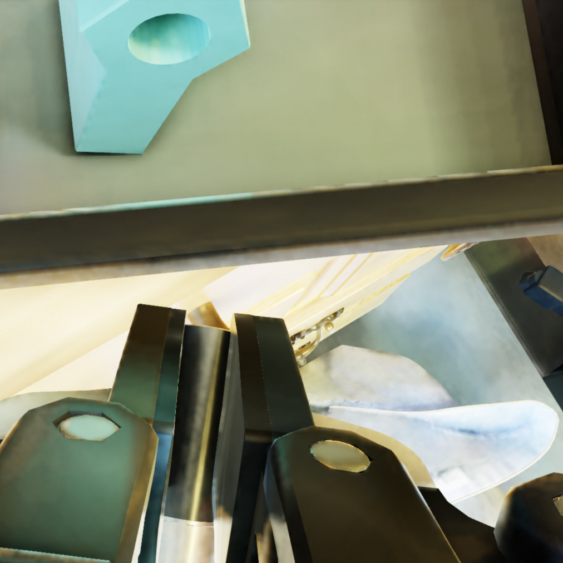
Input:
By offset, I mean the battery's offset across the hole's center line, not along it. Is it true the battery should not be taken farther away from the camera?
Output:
Yes

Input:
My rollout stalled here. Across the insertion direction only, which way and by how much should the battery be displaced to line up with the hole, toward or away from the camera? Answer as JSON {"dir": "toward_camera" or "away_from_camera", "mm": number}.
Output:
{"dir": "toward_camera", "mm": 3.9}

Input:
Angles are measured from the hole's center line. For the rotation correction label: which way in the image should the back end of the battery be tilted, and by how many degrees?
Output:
Right, 15°

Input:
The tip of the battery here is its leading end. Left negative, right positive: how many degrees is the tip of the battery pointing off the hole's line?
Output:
15°

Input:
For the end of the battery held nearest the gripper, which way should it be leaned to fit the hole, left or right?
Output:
right
